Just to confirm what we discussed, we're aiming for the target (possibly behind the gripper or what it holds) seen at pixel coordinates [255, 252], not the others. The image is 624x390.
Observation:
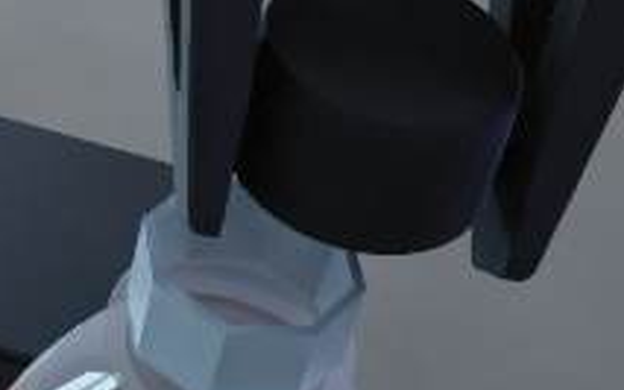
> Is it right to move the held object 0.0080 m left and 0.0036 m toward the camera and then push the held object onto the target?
Not yet. Swing the held object's tail end 4 degrees toward the camera, pivoting on its lower end. Then make that move, and guide it straight on.
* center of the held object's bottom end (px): x=356, y=157
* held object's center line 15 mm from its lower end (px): x=387, y=51
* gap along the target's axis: 0.0156 m
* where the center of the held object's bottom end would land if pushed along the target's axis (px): x=325, y=252
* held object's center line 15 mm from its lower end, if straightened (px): x=388, y=56
